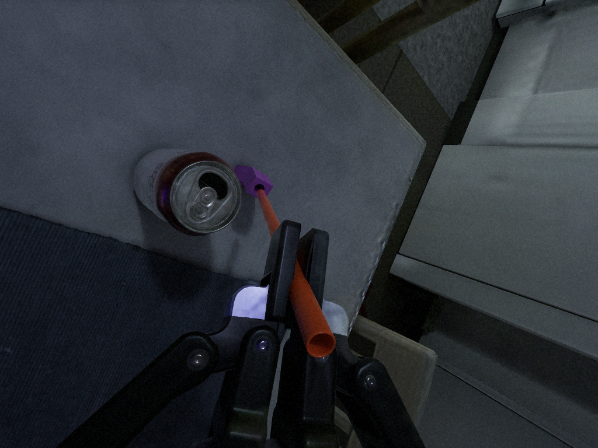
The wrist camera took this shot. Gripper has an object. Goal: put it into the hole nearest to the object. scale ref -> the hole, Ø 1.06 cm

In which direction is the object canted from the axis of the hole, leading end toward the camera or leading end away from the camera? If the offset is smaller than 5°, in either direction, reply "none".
away
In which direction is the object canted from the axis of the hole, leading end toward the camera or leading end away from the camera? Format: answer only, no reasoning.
away
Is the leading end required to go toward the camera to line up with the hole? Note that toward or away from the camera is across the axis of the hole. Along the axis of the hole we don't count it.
no
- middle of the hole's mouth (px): (259, 188)
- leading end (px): (260, 193)
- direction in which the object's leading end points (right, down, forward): [-0.19, -0.27, 0.95]
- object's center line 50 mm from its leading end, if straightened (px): (270, 216)
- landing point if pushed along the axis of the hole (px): (257, 186)
